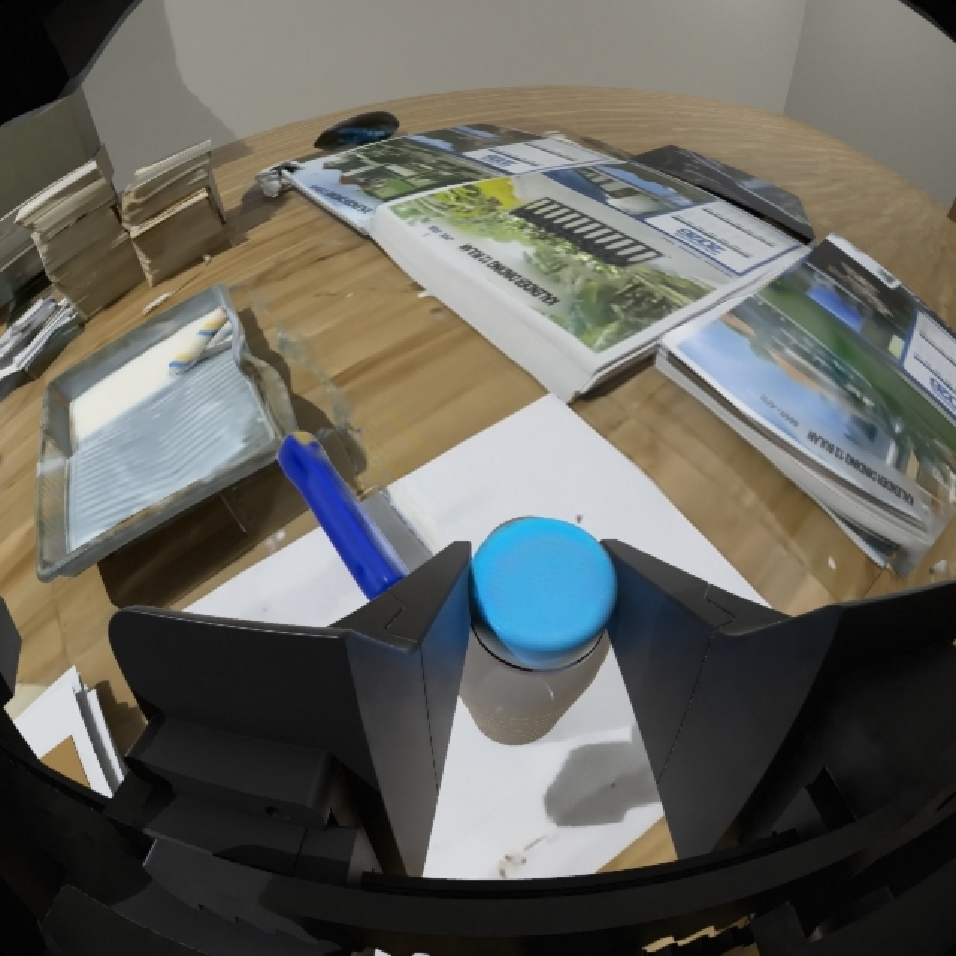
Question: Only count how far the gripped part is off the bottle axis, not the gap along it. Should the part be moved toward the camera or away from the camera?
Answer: away from the camera

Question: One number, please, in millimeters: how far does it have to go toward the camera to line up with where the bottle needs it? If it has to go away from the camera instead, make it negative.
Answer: -14.1 mm

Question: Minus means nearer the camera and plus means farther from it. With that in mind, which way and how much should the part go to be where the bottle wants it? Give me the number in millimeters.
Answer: +14.1 mm

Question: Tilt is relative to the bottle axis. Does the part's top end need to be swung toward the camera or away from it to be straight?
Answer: The top end needs to be swung toward the camera.

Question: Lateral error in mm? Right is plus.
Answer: 4.3 mm

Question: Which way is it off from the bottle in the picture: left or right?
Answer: Right

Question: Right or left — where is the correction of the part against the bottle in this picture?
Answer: Left
